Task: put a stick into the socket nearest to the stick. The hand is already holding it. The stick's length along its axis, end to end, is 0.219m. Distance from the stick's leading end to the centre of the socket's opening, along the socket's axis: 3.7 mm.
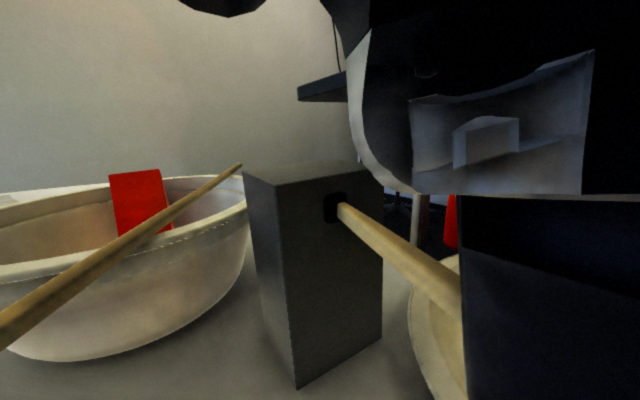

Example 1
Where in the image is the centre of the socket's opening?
[335, 207]

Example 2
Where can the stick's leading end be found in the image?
[341, 210]

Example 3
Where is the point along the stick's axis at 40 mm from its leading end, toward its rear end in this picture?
[427, 274]

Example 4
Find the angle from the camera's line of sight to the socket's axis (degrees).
38 deg

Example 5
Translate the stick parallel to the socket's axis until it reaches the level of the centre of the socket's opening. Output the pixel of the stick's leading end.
[334, 207]

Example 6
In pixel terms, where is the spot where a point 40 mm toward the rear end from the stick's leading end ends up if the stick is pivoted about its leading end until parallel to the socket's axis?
[465, 262]

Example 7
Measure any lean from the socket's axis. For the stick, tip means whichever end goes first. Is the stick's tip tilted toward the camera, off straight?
No.

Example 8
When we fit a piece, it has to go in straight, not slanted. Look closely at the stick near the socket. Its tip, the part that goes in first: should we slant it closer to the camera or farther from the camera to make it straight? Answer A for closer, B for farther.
A

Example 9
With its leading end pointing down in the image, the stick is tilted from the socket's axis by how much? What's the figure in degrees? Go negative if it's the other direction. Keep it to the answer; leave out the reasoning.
-7

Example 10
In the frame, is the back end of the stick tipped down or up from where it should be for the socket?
down

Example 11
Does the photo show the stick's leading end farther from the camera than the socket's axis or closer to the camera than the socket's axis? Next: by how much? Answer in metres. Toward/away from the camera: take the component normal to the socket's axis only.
Closer, 0.0004 m

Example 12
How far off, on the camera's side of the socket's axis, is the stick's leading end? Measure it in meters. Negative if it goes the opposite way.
0.0004
